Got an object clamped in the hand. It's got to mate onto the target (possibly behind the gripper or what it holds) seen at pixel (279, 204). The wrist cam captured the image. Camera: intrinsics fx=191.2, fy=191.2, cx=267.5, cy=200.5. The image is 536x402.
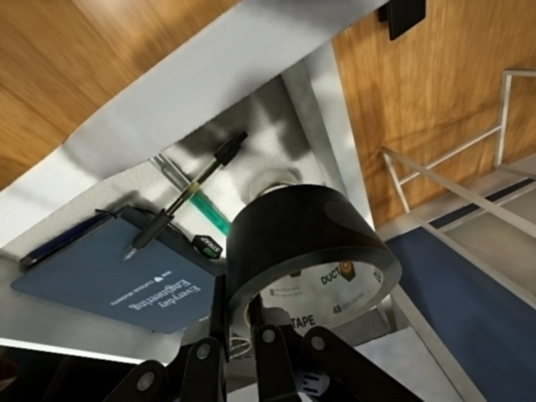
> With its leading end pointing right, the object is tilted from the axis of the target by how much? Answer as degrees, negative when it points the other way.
1
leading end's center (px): (292, 237)
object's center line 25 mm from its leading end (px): (302, 266)
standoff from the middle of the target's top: 37.3 mm
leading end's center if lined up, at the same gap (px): (290, 235)
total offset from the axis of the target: 2.7 mm
